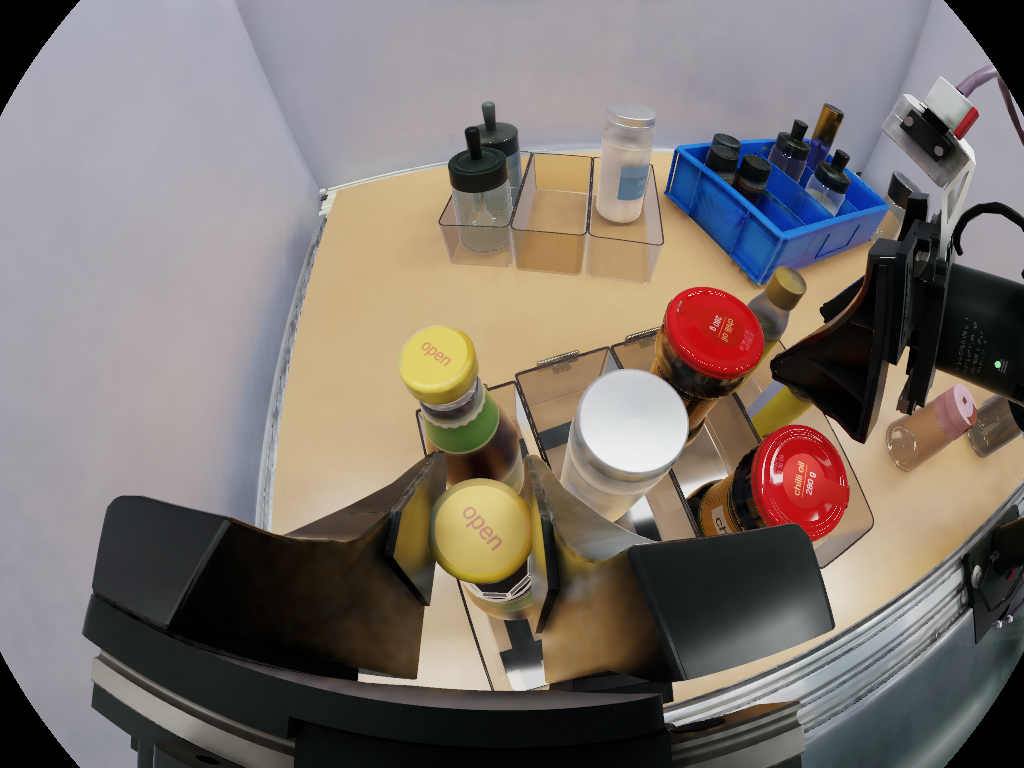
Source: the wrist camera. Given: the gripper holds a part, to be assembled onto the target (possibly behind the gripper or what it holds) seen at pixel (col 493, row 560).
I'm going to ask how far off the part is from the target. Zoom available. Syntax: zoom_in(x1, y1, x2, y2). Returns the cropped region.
zoom_in(370, 420, 570, 620)
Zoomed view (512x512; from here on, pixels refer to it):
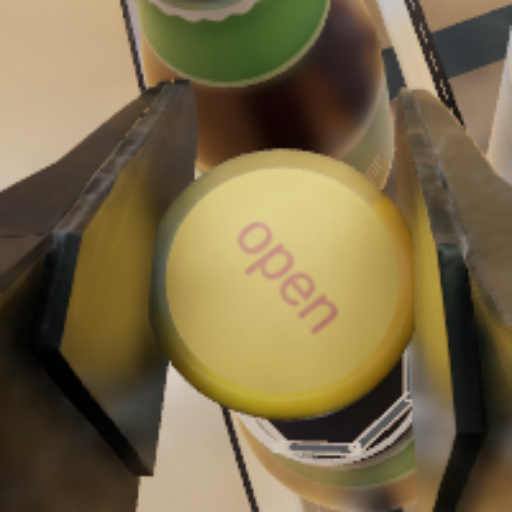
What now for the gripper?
Tilt the part's back end 5 deg left, pivoting on its leading end. Move the part 3.7 mm right and 8.2 mm down in the image. Then push it straight on.
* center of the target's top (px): (316, 358)
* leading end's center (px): (286, 294)
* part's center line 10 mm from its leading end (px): (282, 283)
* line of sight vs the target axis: 7 deg
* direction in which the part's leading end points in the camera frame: [-0.03, 0.49, 0.87]
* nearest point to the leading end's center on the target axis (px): (314, 357)
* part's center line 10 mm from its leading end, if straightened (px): (275, 283)
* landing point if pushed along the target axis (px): (289, 296)
